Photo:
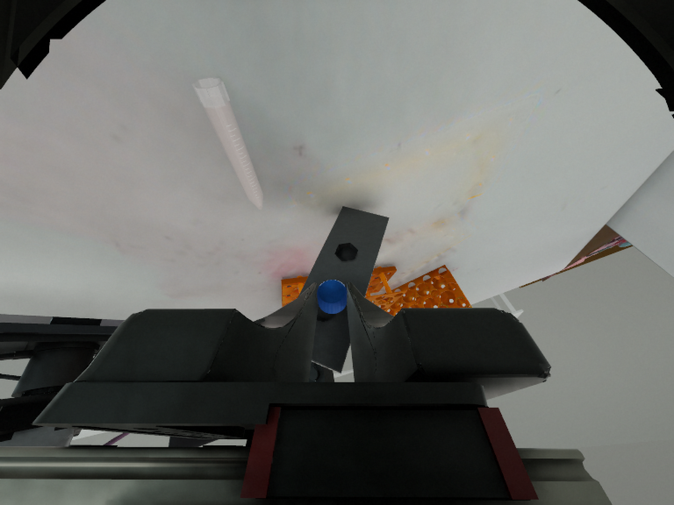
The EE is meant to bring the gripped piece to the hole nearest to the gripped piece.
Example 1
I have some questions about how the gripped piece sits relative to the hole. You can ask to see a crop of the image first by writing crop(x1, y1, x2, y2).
crop(290, 250, 390, 350)
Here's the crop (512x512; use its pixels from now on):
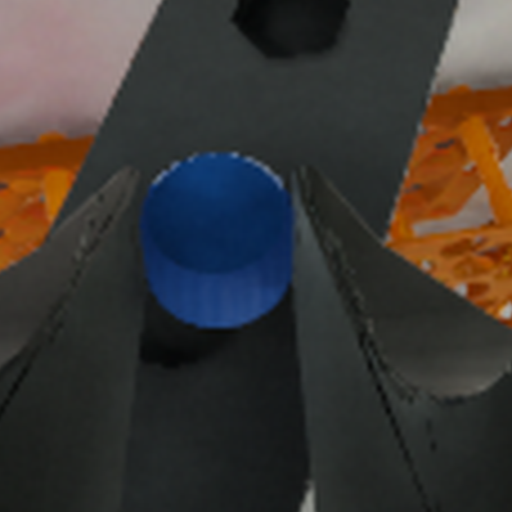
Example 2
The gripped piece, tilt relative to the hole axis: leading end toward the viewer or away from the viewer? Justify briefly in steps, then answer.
If it were straight, the gripped piece would be seen about 20° from end-on
It's seen about 29° from end-on
Its tail end leans 29 - 20 = 9° away from the viewer, so its leading end points toward the viewer
Answer: toward
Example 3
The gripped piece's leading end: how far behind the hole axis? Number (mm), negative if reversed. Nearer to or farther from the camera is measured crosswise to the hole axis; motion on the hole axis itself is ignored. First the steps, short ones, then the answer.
Leading end at [219, 257], hole at [174, 293]
Gap along the axis ≈ 24.3 mm
Pushed straight in, it lands at [225, 309]
Its miss has a component of 26.1 px toward the viewer
Scale that way ≈ 6.02 px/mm
Offset = 26.1 / 6.02 = 4.3 mm
Answer: -4.3
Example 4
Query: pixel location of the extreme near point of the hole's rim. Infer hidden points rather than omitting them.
[186, 365]
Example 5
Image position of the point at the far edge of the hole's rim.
[163, 225]
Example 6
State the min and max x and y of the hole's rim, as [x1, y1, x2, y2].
[103, 224, 246, 366]
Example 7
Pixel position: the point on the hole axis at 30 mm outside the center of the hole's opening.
[158, 224]
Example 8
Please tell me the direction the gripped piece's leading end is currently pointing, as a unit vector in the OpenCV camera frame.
[0.03, 0.67, 0.74]
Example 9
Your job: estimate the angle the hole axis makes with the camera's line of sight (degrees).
19°
